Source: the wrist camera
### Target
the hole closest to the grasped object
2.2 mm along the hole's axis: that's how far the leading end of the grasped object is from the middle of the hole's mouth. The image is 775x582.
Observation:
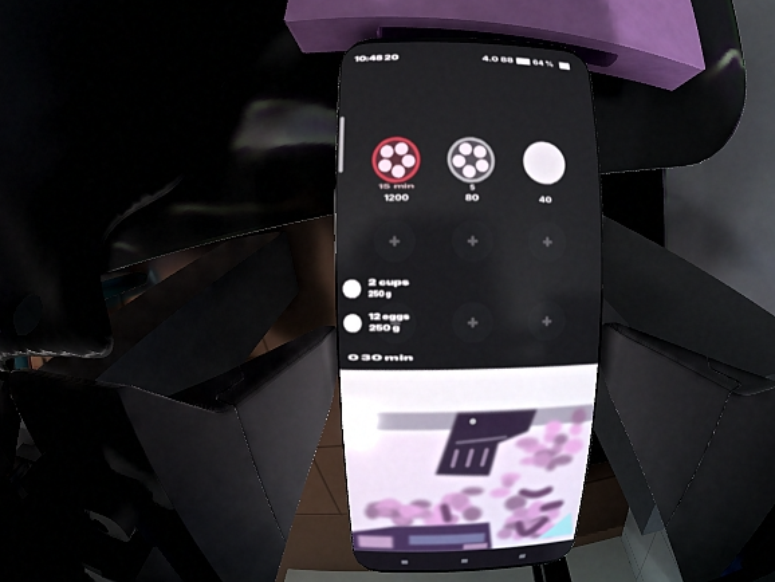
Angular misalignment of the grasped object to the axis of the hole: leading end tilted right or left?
left
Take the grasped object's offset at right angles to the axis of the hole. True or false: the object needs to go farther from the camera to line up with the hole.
True
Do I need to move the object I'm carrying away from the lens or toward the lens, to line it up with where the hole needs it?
I need to move it away from the lens.
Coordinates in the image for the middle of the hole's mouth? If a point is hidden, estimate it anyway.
[501, 42]
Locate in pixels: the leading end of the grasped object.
[467, 42]
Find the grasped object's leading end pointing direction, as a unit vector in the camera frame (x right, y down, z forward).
[-0.01, -1.00, -0.07]
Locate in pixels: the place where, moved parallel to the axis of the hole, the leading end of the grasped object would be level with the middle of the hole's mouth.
[467, 36]
